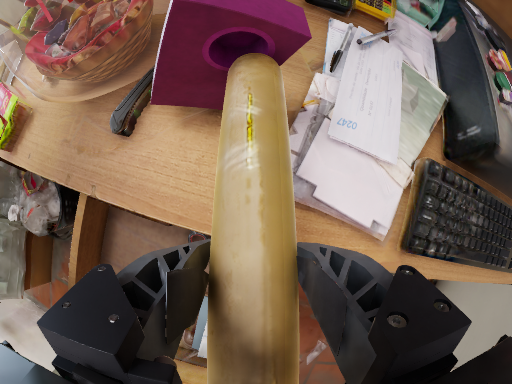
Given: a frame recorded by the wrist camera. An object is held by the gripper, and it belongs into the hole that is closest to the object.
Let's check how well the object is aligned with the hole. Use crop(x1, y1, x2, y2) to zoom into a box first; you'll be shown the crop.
crop(120, 0, 430, 310)
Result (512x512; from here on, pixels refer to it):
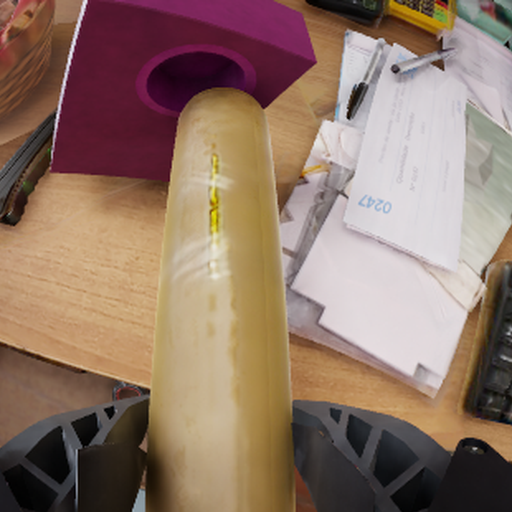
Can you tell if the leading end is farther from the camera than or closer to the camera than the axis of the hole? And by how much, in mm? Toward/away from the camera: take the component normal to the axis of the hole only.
farther, 19 mm
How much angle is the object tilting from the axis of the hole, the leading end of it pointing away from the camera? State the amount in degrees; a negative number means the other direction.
19
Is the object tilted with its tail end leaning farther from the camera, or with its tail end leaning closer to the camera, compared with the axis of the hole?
closer
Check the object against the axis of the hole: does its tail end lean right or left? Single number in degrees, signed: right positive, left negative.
-4
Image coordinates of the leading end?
(223, 121)
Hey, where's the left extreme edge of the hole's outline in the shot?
(146, 91)
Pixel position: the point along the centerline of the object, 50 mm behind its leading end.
(222, 194)
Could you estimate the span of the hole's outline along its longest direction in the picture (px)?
100 px
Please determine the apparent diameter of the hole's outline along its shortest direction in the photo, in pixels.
60 px
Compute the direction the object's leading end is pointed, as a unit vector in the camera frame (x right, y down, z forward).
[0.00, -0.92, 0.40]
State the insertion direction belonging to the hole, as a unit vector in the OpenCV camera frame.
[-0.08, -0.99, 0.08]
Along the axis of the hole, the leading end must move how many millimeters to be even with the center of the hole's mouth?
9 mm
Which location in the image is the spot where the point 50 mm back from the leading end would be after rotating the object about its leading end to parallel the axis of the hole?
(232, 214)
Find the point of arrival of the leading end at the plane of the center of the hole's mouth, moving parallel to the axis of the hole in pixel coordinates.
(221, 107)
